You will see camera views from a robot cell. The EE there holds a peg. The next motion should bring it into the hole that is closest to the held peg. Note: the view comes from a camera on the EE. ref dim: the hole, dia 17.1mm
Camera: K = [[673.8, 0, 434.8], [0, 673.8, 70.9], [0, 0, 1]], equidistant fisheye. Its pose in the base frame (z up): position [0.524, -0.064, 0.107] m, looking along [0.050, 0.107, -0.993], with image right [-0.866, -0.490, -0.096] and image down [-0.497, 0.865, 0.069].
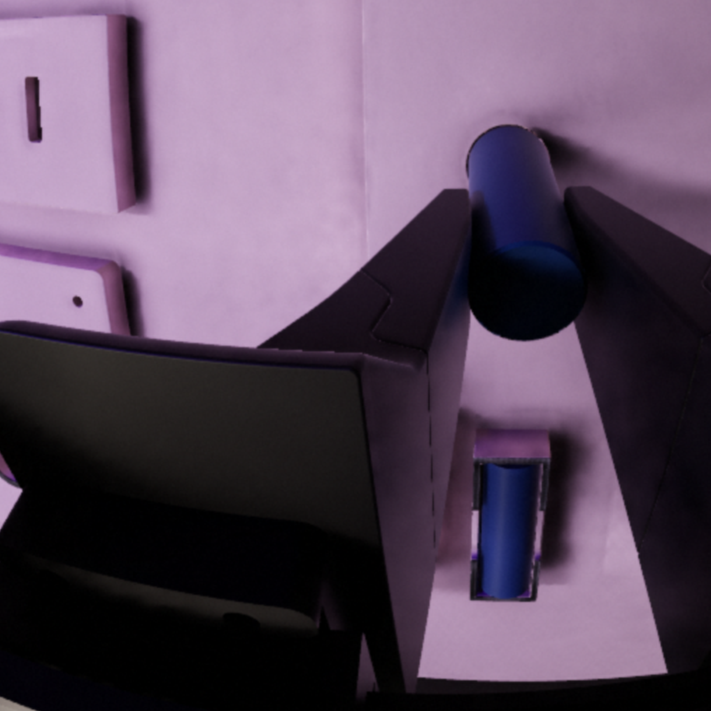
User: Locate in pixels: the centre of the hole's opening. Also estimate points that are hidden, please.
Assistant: (508, 166)
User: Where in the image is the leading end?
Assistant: (508, 163)
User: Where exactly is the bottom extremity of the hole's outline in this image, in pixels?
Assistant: (507, 206)
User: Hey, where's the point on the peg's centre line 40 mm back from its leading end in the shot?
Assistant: (523, 260)
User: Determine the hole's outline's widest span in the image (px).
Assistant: 84 px
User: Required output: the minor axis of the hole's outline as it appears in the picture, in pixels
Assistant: 81 px
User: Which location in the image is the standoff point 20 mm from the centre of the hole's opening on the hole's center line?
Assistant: (509, 189)
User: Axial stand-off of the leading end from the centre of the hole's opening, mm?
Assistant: Hard to tell when looking along the axis: about 0 to 10 mm. A look from the side would help.
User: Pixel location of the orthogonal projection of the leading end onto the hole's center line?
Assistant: (508, 170)
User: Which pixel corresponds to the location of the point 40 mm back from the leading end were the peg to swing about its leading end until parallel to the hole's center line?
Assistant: (511, 220)
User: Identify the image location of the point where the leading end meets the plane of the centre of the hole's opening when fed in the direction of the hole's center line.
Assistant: (508, 158)
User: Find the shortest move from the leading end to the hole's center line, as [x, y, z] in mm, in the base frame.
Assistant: [-0.8, 1.3, 0.0]
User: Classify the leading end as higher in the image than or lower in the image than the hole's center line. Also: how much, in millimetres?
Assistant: higher, 1.6 mm
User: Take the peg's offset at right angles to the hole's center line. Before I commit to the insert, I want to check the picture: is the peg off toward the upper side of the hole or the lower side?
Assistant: It's off toward the upper side in the picture.
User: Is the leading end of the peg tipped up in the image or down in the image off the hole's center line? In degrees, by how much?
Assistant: up, 9°
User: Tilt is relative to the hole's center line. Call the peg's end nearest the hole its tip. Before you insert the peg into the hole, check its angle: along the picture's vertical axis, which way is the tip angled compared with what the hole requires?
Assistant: Up
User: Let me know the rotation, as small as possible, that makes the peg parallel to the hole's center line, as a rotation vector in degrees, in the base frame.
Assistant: [6, 7, 0]
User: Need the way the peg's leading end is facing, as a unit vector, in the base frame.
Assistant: [0.12, -0.11, -0.99]
